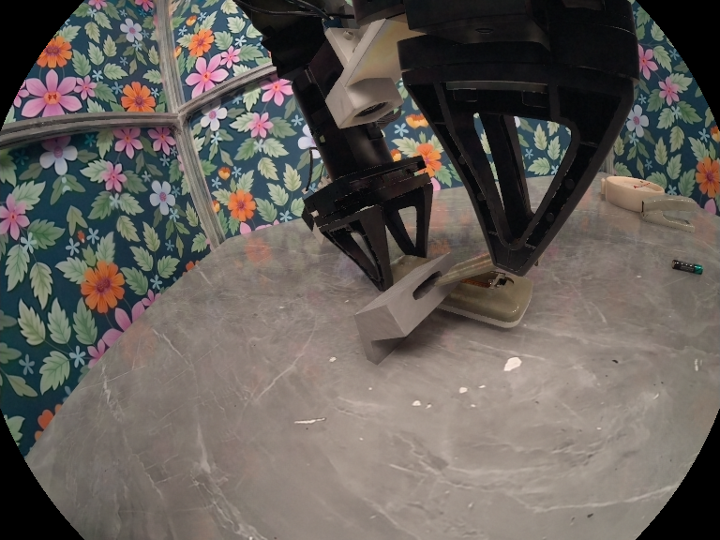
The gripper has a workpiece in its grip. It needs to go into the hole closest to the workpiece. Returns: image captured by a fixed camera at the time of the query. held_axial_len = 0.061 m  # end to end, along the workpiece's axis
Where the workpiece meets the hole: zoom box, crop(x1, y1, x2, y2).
crop(380, 200, 520, 340)
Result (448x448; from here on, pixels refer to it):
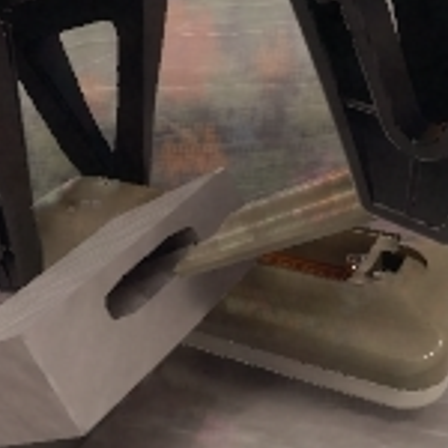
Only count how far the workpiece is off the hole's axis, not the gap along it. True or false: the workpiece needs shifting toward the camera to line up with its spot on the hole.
True
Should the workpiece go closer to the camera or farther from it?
Closer
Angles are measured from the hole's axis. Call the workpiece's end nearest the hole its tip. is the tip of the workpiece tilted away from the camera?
yes
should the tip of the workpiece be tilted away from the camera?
no
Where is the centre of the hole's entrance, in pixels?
(155, 270)
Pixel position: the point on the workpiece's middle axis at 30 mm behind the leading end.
(337, 198)
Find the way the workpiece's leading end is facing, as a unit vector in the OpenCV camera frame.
[-0.41, 0.23, 0.88]
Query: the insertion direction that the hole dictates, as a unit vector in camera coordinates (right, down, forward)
[-0.46, 0.29, 0.84]
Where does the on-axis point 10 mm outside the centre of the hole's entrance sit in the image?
(195, 255)
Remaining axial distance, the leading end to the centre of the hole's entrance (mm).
4.5 mm
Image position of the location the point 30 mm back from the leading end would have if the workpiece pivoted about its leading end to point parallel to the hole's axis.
(341, 188)
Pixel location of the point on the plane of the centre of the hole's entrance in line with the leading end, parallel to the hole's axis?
(191, 248)
